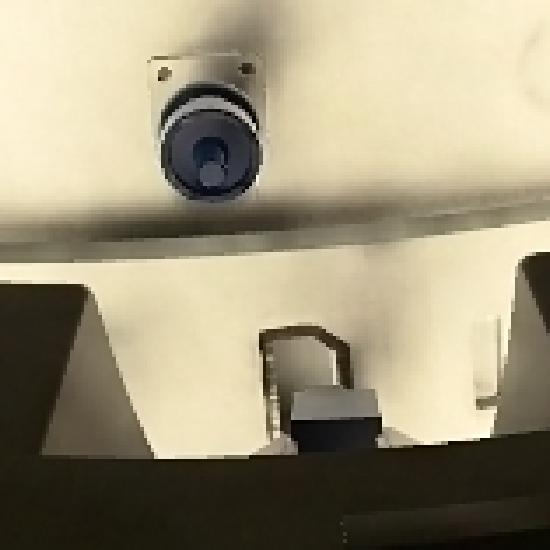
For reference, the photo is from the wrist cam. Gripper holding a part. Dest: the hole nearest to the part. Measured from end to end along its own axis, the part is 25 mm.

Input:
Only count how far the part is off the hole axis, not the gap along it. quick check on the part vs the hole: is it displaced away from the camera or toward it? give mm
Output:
away from the camera, 5.9 mm

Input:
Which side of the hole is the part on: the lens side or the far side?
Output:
the far side

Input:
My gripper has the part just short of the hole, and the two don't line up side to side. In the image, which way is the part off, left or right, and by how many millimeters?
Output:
Right, 2.6 mm

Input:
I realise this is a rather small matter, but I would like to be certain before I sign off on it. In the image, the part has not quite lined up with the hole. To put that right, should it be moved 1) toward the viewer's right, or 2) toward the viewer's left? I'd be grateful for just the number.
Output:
2

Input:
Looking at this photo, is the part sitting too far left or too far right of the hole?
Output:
It's sitting too far right.

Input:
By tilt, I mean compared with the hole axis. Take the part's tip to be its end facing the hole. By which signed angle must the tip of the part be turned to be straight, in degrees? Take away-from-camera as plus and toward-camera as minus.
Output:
-15°
